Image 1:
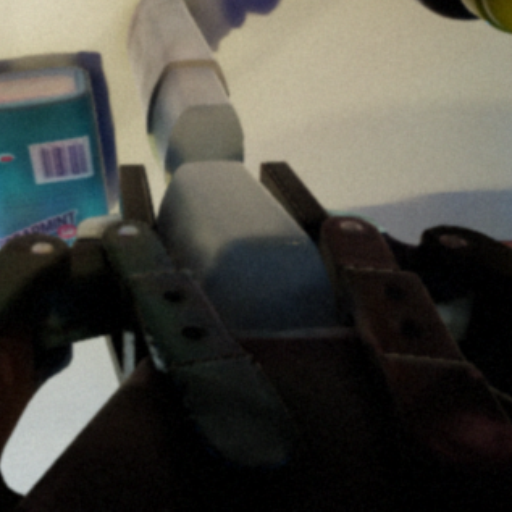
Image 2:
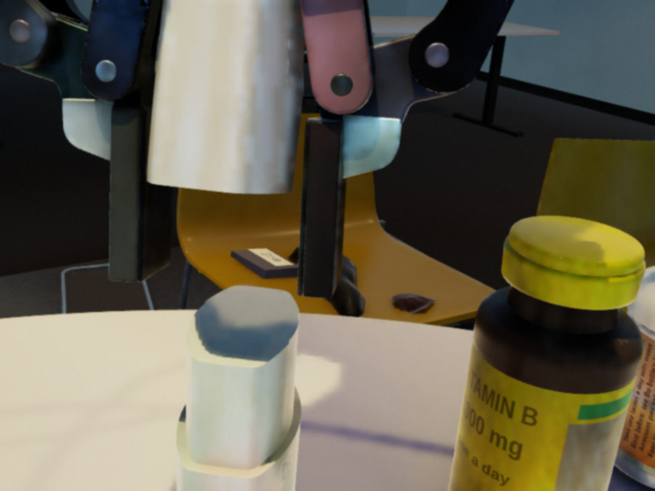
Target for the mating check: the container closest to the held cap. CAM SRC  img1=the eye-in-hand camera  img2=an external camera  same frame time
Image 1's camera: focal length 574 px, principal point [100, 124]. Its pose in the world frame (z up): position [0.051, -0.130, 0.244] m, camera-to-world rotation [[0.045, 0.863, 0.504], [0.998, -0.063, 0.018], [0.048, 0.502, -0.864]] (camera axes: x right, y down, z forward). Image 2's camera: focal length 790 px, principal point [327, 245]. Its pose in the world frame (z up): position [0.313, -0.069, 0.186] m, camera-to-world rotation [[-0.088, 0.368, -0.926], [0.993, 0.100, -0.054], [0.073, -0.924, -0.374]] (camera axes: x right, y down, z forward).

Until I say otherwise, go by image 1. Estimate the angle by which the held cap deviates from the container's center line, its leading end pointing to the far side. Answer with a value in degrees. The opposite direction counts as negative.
15
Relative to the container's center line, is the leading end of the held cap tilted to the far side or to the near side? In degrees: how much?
far side, 15°
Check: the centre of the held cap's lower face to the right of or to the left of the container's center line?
left
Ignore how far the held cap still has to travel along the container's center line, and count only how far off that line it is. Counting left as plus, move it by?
-6.2 mm
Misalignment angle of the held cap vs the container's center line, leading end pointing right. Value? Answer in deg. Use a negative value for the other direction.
-6
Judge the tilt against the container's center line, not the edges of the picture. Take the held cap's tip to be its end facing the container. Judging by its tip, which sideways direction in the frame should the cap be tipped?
Right
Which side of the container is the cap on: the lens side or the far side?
the far side
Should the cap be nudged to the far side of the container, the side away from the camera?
No
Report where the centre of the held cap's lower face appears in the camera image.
[208, 244]
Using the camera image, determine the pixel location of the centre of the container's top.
[204, 161]
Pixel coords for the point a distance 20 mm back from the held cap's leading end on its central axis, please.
[229, 284]
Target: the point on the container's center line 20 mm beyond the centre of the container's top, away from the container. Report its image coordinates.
[219, 202]
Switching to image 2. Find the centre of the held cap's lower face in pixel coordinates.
[222, 185]
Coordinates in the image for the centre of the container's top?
[245, 321]
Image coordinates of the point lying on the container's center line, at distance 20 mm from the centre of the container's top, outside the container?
[248, 241]
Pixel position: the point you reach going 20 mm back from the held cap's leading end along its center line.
[231, 91]
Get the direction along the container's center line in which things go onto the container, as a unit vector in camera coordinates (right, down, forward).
[-0.07, 0.92, 0.37]
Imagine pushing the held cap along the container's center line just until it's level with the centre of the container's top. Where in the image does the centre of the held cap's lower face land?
[219, 324]
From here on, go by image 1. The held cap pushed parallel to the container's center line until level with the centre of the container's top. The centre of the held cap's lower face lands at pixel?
[185, 170]
